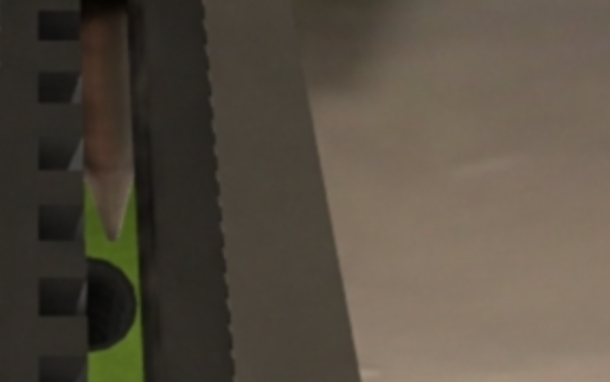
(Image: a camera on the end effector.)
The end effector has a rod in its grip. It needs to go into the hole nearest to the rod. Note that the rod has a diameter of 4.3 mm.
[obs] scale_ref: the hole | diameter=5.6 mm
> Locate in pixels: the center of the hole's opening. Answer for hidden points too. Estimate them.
(89, 304)
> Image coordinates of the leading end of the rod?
(112, 236)
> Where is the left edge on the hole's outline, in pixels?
(47, 296)
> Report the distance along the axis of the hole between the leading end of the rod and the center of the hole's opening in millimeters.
Hard to tell from nearly end-on: about 0 to 16 mm. A side view would settle it.
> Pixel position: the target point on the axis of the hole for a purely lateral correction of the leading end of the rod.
(91, 288)
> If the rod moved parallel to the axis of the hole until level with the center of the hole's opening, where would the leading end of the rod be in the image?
(109, 252)
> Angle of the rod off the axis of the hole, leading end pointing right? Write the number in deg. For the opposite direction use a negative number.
5
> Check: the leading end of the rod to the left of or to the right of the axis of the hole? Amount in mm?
0.8 mm right
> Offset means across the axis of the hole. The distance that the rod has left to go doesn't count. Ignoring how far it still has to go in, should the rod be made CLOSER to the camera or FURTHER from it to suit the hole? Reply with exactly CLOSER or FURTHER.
CLOSER
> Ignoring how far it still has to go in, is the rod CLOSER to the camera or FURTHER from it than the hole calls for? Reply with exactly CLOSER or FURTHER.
FURTHER
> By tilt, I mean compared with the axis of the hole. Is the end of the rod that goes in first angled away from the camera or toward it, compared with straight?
toward
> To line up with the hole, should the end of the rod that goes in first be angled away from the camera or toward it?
away
